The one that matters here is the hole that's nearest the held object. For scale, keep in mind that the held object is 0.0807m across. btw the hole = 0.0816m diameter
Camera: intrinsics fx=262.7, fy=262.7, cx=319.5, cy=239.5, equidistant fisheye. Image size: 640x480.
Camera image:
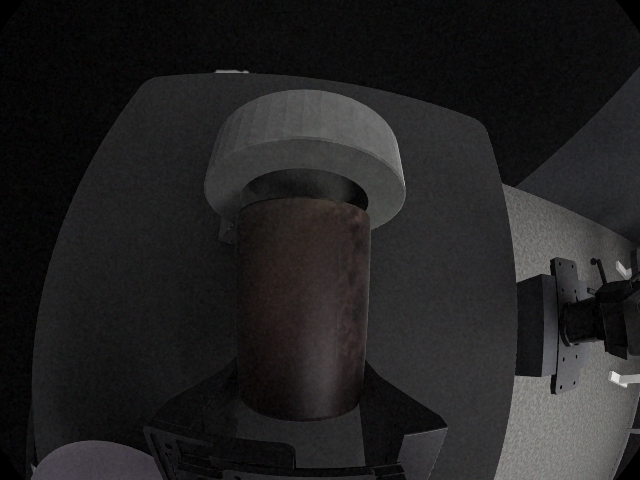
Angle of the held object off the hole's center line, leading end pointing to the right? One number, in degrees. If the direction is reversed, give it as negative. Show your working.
Leading end at [303, 220]
50 mm back along its center line: [301, 304]
If it were straight, that would be at [300, 304]
The difference has a component of 0.8 px to the right
At about 1.77 px/mm, that's 0.8 / 1.77 = 0.5 mm
Its tail end leans asin(0.5 / 50) = 1° that way, so its leading end points to the left
Answer: -1
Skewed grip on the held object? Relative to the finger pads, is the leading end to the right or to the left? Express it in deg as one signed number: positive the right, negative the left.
-1
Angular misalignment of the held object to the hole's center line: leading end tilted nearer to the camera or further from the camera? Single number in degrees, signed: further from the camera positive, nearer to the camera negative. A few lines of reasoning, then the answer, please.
If it were straight, the held object would be seen about 66° from end-on
It's seen about 73° from end-on
Its tail end leans 73 - 66 = 7° further from the camera, so its leading end points nearer to the camera
Answer: -7
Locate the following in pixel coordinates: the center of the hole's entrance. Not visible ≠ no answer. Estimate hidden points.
[304, 205]
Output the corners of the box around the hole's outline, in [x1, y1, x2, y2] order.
[240, 168, 368, 230]
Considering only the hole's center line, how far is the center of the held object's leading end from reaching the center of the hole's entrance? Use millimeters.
12.1 mm
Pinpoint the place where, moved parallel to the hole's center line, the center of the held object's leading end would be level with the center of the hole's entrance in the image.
[304, 203]
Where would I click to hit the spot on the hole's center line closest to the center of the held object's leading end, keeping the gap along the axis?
[303, 223]
